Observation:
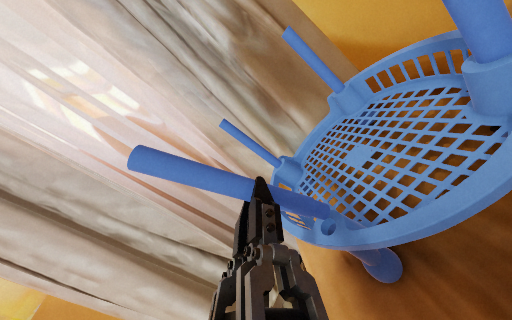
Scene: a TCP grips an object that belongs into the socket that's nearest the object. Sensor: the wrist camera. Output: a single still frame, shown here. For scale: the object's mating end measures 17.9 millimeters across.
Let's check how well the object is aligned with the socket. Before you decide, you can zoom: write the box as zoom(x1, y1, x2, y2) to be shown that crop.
zoom(260, 170, 360, 270)
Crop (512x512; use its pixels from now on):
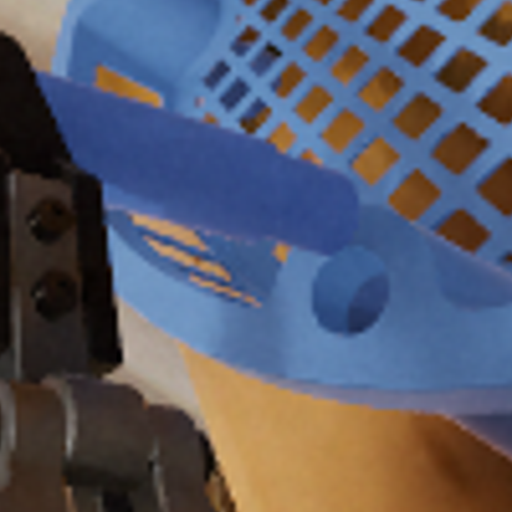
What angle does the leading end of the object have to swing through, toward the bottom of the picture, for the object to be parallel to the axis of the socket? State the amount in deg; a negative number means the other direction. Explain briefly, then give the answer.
Leading end at x=330, y=212
50 mm back along its center line: x=127, y=153
If it were straight, that would be at x=159, y=91
The difference has a component of 70.3 px toward the bottom of the picture
At about 5.12 px/mm, that's 70.3 / 5.12 = 13.7 mm
Its tail end leans asin(13.7 / 50) = 16° that way, so its leading end points toward the top of the picture
Answer: 16
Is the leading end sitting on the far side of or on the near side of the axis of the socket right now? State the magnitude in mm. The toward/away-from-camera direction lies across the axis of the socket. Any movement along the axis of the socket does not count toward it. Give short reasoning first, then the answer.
Leading end at x=330, y=212, socket at x=348, y=290
Gap along the axis ≈ 11.9 mm
Pushed straight in, it lands at x=367, y=238
Its miss has a component of 11.7 px to the far side
Scale that way ≈ 4.03 px/mm
Offset = 11.7 / 4.03 = 2.9 mm
Answer: Far side, 2.9 mm
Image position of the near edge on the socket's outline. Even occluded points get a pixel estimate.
x=380, y=315
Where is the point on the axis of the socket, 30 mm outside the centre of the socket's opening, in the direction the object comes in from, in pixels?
x=249, y=223
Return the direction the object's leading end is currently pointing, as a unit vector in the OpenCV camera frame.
[0.91, 0.32, 0.26]
